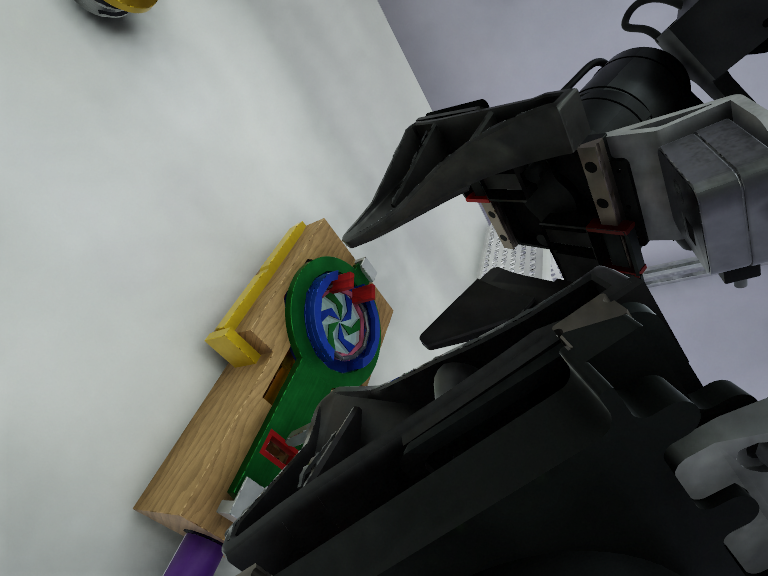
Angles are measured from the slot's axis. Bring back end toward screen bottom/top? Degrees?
Toward screen bottom, 15°
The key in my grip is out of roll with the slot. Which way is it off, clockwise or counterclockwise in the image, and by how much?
Clockwise, by 16°.
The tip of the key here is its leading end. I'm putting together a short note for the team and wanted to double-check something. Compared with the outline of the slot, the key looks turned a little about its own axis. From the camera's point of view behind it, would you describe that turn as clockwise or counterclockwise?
Clockwise
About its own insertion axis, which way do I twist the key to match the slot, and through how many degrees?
Counterclockwise, through 16 degrees.
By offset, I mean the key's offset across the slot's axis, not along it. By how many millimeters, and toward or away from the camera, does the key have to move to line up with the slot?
3.0 mm away from the camera.
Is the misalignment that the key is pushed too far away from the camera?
No
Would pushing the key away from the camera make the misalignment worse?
No
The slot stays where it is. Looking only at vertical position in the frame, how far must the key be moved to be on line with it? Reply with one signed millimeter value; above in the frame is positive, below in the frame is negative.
-0.9 mm
